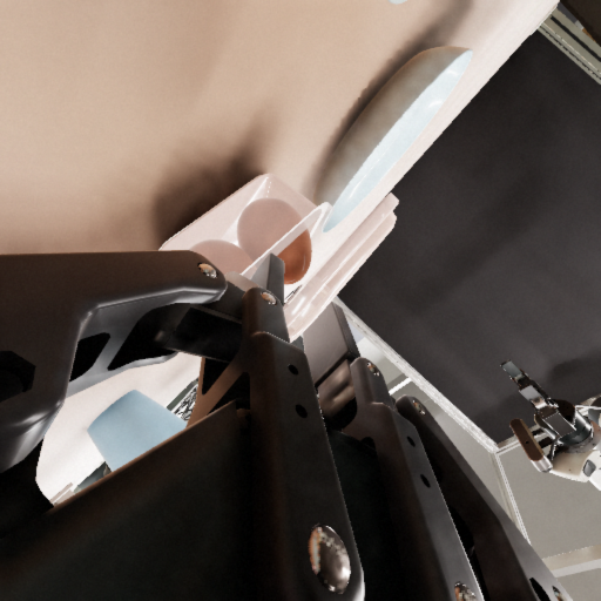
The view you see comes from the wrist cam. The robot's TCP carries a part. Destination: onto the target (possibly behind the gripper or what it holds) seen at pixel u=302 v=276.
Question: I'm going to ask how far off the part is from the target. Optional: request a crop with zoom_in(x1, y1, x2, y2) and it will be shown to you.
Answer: zoom_in(170, 130, 450, 410)
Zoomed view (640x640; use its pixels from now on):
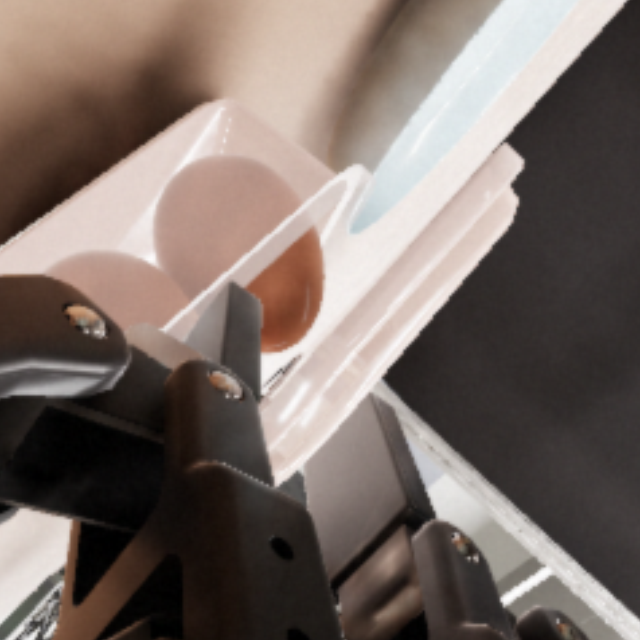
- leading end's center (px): (322, 352)
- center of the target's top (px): (304, 334)
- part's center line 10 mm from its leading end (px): (352, 379)
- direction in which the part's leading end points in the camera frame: [-0.74, -0.67, 0.03]
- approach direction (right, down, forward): [-0.73, -0.68, 0.02]
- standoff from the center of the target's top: 6.5 mm
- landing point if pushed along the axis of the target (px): (303, 334)
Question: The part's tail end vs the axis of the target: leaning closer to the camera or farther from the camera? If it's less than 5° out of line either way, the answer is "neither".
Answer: neither
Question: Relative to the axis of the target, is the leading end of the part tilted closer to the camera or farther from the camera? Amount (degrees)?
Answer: 0.0°
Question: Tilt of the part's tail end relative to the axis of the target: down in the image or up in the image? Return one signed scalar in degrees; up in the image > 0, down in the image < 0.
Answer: 1.1
